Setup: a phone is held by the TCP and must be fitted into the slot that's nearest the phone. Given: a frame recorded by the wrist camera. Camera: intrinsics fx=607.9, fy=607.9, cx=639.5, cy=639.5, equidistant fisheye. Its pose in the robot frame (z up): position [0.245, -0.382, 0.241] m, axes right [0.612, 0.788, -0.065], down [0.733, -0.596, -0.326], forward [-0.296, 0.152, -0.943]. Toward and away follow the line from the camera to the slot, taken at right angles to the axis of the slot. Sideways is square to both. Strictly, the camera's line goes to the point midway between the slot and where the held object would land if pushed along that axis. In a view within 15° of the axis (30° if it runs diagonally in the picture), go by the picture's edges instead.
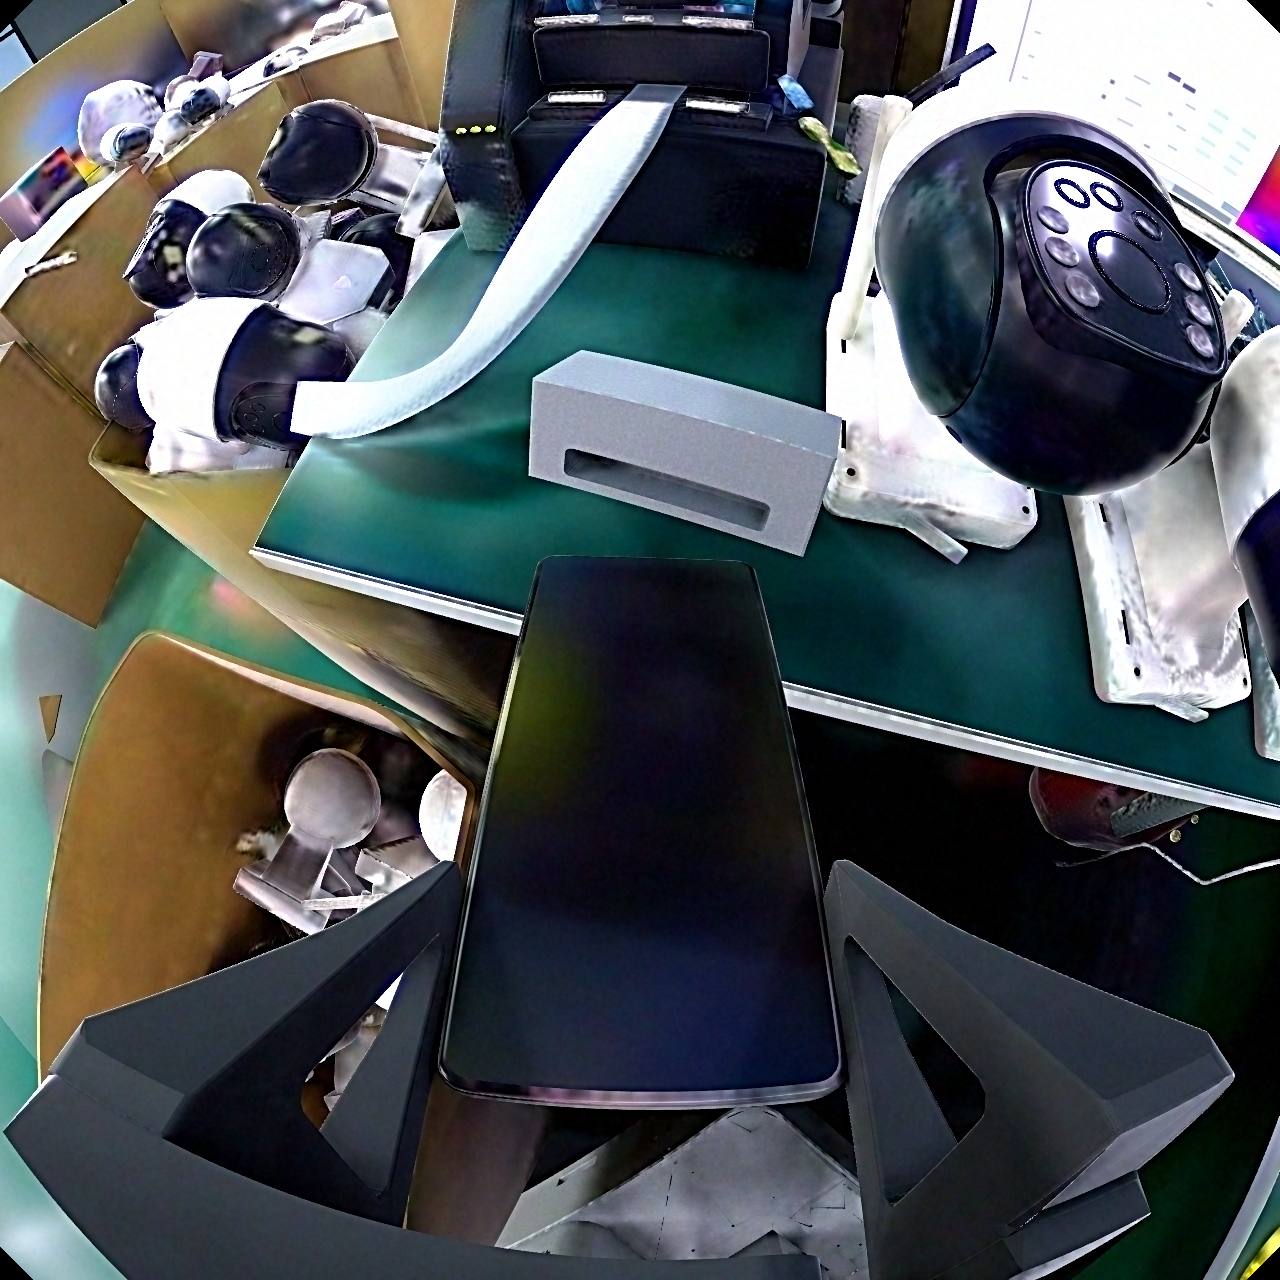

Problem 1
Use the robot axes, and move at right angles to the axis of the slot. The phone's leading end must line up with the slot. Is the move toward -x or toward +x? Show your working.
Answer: Move to the right ≈ -9.5 mm, along [0.88, 0.36, -0.30]
Move away from the viewer ≈ -19.5 mm, along [-0.05, -0.57, -0.82]
x: -9.5 × 0.88 + -19.5 × -0.05 = -7.4 mm
Answer: -x

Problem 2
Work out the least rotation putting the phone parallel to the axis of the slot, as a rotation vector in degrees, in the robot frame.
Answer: [7, -6, -16]

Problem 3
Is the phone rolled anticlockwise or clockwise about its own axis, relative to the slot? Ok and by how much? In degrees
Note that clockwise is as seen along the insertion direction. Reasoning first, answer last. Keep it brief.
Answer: Across its leading end, its midline runs from [545, 564] to [745, 570]
Matched to the slot, that would run from [545, 555] to [743, 579]
So it's rolled about 6° anticlockwise
Answer: Anticlockwise, 6°

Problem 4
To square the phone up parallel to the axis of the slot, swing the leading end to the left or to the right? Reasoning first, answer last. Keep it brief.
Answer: Leading end at [646, 567]
50 mm back along its center line: [645, 671]
If it were straight, that would be at [587, 666]
The difference has a component of 51.7 px to the right
At about 3.73 px/mm, that's 51.7 / 3.73 = 13.9 mm
Its rear end leans asin(13.9 / 50) = 16° that way, so its leading end points to the left
Answer: Right

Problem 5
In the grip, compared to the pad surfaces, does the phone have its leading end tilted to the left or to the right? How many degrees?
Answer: Left, 1°

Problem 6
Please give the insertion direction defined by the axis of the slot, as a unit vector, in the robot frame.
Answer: [-0.47, 0.74, -0.49]

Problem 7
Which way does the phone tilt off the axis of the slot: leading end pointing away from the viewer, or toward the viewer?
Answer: Away

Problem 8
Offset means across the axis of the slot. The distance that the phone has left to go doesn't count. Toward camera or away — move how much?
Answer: 19.5 mm toward the camera.

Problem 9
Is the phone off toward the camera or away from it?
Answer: away
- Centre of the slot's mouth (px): [663, 487]
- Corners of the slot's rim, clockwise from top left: [565, 446], [772, 505], [763, 533], [563, 474]
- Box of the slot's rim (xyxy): [563, 446, 772, 533]
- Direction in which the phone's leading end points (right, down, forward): [0.01, -0.65, 0.76]
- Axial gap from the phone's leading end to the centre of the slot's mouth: 16.1 mm
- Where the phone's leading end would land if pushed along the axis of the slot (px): [660, 542]
